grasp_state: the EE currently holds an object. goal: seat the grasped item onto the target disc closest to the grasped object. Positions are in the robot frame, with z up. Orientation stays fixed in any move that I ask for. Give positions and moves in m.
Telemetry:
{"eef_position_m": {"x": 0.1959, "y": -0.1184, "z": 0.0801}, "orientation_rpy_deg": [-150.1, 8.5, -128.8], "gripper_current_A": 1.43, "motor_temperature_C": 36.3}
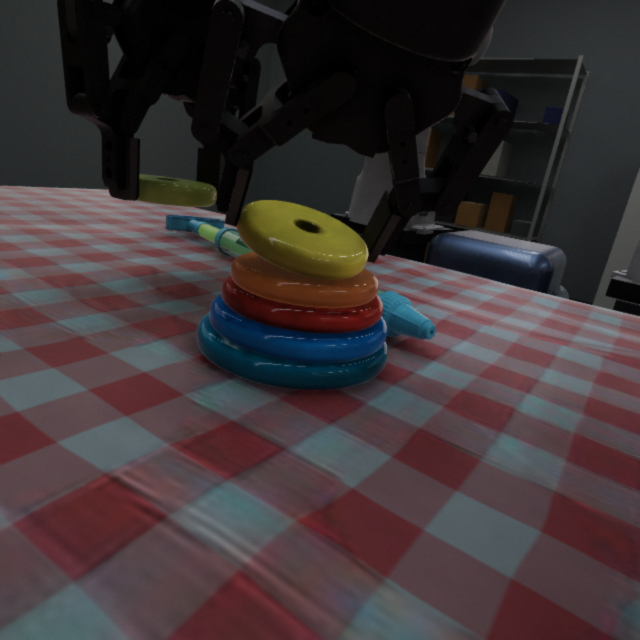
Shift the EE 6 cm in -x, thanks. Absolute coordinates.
{"x": 0.1359, "y": -0.1184, "z": 0.0801}
